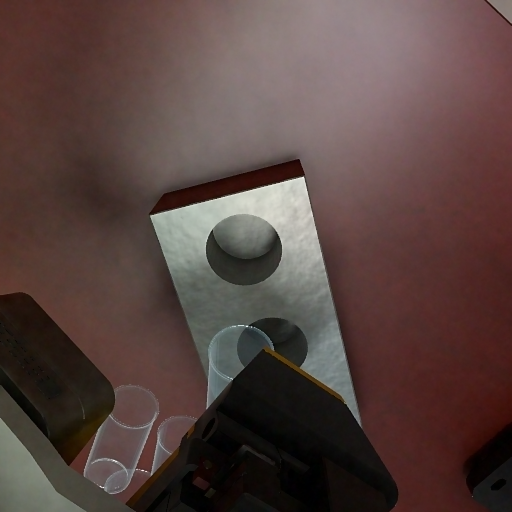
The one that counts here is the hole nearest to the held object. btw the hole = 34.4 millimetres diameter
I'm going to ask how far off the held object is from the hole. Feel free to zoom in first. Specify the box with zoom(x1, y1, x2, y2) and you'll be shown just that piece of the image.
zoom(100, 260, 330, 490)
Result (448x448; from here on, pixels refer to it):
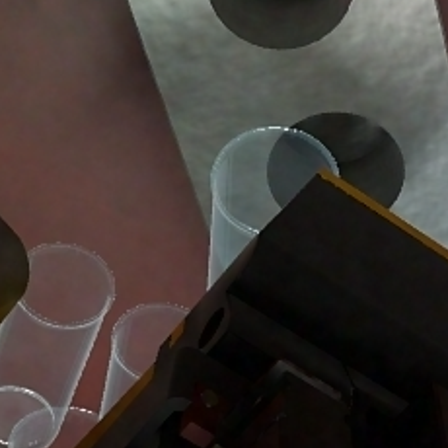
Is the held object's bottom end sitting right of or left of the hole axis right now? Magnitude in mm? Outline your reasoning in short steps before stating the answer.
Leading end at (275, 181), hole at (335, 173)
Gap along the axis ≈ 2.9 mm
Pushed straight in, it lands at (275, 175)
Its miss has a component of 59.9 px left
Scale that way ≈ 4.0 px/mm
Offset = 59.9 / 4.0 = 15.0 mm
Answer: left, 15.0 mm
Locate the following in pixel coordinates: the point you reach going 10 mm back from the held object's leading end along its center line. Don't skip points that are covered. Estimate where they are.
(273, 204)
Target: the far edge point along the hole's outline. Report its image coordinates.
(333, 231)
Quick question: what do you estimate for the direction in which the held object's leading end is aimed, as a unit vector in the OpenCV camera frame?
[0.01, -0.37, 0.93]
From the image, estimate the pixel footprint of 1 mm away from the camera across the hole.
3.5
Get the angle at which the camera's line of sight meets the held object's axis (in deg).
33°
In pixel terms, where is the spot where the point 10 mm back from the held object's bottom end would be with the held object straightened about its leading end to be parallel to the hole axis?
(273, 204)
